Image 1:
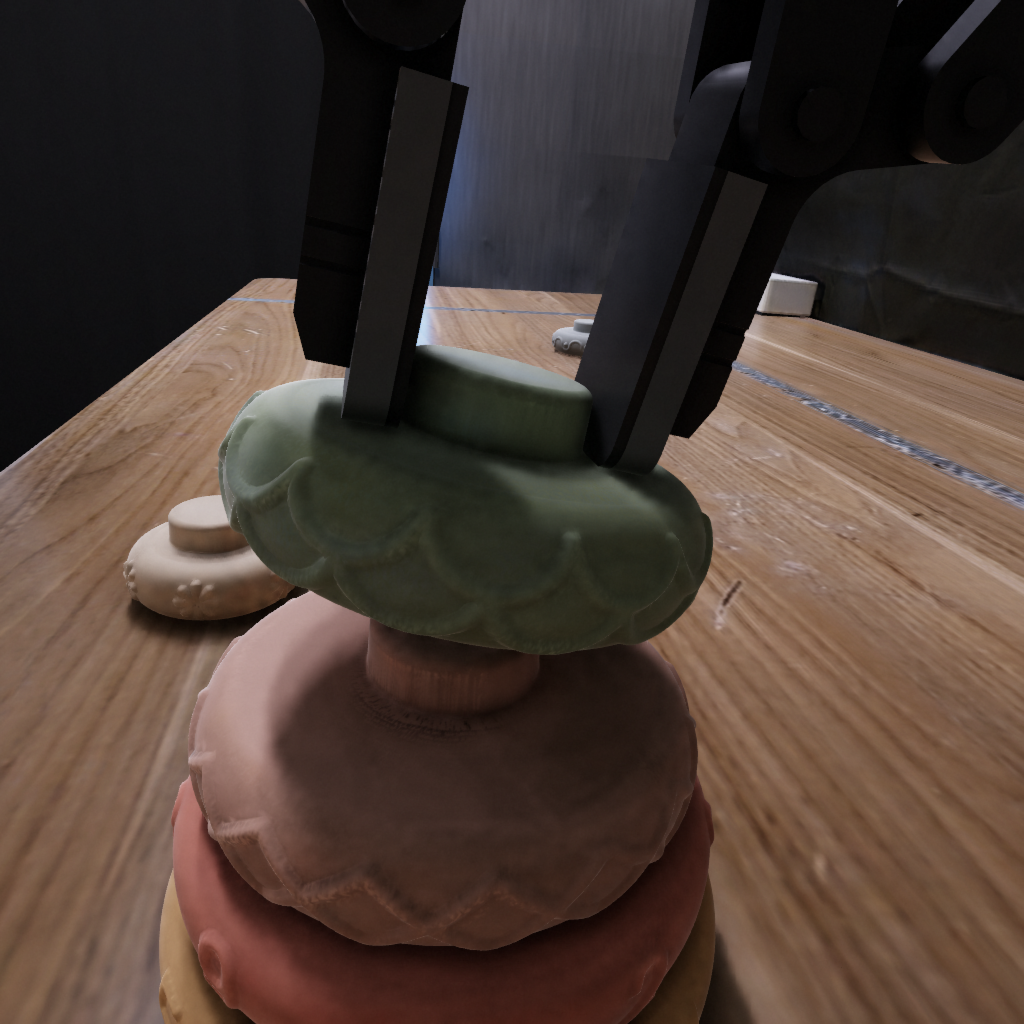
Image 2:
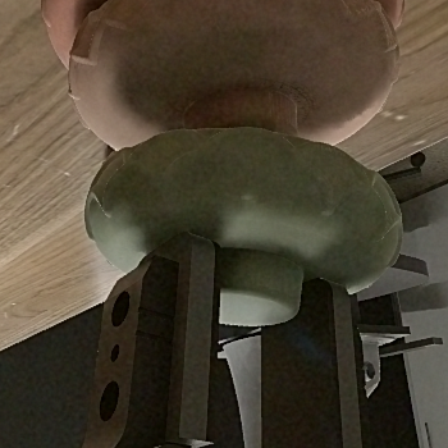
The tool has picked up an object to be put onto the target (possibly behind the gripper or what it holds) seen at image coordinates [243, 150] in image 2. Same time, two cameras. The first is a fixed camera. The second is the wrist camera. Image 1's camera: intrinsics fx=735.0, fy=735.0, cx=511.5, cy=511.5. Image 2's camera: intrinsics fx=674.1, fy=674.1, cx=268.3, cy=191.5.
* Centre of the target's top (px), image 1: (456, 611)
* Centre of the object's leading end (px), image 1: (459, 546)
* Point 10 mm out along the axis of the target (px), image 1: (458, 552)
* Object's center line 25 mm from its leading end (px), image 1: (500, 377)
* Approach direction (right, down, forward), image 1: [-0.07, 0.92, 0.39]
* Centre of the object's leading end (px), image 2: (247, 195)
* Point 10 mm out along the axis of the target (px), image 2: (247, 191)
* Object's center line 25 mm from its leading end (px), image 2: (237, 304)
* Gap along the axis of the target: 11.0 mm
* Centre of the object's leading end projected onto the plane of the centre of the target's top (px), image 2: (242, 150)
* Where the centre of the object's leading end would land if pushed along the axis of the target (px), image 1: (456, 612)
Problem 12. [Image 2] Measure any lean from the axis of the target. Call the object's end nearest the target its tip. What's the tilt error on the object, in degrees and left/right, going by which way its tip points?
10° right
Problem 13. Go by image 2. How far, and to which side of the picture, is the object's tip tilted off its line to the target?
10° to the right
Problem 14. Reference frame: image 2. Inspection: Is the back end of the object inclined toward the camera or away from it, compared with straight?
The back end is inclined 5° toward the camera.
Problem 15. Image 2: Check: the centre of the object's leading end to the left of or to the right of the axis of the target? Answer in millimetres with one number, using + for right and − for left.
-0.1
